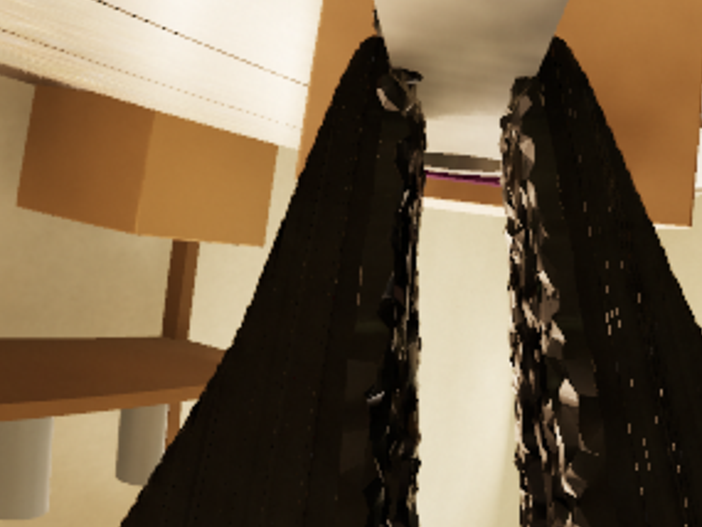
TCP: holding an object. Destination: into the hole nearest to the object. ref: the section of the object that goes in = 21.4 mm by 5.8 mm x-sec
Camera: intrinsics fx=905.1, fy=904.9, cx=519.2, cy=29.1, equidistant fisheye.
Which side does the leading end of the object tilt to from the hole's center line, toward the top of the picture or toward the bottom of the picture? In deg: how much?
Down, 3°
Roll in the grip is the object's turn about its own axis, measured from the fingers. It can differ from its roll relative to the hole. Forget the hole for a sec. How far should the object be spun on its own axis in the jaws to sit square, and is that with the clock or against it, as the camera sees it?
6 degrees against the clock
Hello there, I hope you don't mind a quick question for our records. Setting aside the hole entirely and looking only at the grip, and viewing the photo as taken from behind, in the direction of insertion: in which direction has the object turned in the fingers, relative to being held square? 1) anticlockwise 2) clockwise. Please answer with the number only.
2
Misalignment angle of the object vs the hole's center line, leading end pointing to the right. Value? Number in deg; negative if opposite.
0
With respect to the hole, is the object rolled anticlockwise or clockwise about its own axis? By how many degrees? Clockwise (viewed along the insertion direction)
Anticlockwise, 2°
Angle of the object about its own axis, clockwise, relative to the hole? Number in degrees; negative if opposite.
-2
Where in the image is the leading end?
(457,152)
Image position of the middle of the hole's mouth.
(503,156)
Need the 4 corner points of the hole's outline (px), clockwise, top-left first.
(423,117), (589,138), (583,193), (416,173)
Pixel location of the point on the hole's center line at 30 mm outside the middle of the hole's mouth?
(518,132)
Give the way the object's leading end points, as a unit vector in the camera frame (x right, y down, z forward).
[-0.08, 0.27, 0.96]
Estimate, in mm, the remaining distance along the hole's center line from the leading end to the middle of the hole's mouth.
Unclear when looking along the axis: about 0 to 12 mm. A look from the side would settle it.
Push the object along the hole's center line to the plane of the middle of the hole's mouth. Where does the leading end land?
(457,155)
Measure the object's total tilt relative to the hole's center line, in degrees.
3°
